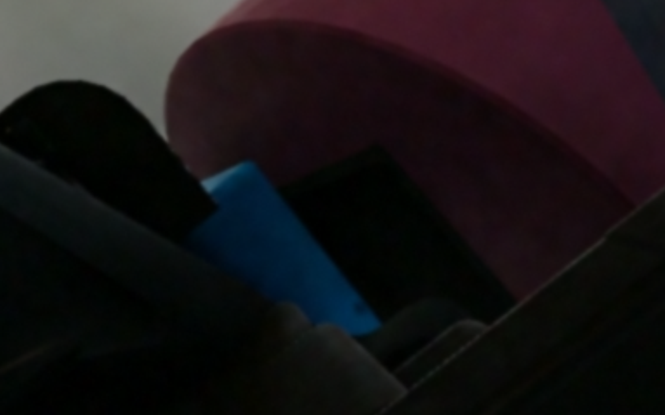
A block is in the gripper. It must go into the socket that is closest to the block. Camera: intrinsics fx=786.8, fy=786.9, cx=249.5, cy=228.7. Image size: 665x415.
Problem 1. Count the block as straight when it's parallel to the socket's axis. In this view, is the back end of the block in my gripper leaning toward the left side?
Yes
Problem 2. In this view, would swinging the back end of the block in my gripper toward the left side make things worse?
Yes
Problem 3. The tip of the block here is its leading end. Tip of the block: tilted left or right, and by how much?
Right by 7°
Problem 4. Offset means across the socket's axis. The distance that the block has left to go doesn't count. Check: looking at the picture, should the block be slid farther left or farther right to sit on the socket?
Farther right
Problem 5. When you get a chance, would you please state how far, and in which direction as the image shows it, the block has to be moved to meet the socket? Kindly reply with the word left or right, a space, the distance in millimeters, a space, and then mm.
right 18.5 mm
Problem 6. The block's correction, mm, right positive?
18.5 mm
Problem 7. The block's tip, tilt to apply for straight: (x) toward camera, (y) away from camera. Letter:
y
